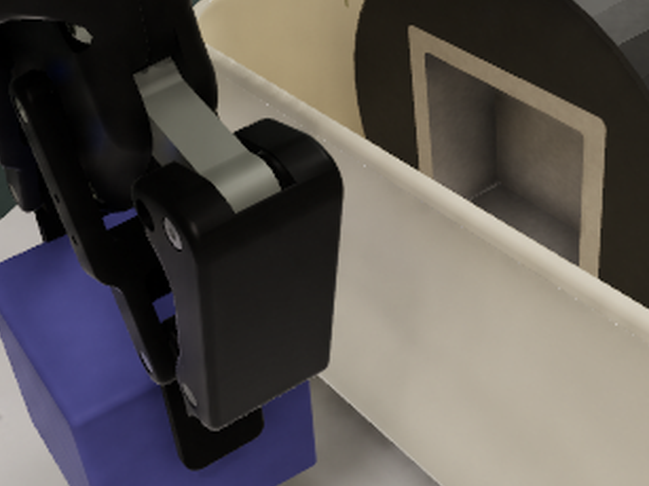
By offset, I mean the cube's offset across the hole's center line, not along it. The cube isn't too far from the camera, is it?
Yes, it is.

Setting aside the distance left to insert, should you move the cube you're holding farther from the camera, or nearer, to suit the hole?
Nearer

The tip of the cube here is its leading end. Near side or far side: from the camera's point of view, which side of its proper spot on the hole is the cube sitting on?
Far side

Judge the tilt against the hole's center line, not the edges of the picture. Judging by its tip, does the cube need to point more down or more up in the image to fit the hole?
up

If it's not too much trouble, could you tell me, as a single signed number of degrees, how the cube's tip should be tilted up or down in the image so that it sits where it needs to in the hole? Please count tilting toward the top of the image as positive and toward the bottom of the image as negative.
+2°
